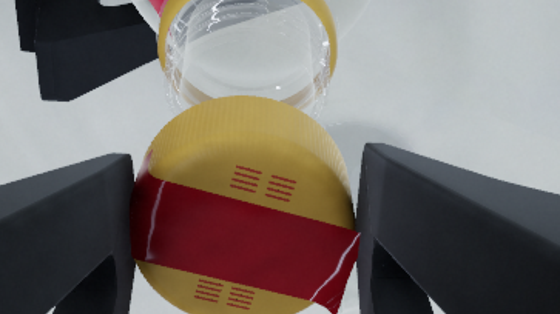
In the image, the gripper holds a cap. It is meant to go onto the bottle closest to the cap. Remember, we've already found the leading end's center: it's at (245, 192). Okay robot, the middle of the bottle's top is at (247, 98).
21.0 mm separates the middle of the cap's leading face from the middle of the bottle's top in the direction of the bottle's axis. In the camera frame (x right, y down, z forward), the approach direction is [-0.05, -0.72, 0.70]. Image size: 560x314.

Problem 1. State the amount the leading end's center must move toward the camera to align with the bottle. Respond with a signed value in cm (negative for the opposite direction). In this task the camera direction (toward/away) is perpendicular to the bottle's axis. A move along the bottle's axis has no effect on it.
0.0

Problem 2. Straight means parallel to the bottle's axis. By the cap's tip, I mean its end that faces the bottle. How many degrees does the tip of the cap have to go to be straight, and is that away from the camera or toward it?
17°, toward the camera

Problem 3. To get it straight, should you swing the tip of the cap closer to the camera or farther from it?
closer

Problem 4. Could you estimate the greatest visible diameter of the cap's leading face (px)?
210

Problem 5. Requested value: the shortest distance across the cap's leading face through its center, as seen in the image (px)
182

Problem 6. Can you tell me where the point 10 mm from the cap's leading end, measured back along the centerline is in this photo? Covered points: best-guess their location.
(243, 229)

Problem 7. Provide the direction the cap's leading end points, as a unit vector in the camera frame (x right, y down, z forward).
[-0.08, -0.48, 0.87]

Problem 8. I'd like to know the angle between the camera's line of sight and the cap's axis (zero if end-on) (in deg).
29

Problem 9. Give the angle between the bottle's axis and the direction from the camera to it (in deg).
39

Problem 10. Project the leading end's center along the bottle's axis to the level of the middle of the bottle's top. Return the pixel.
(248, 100)
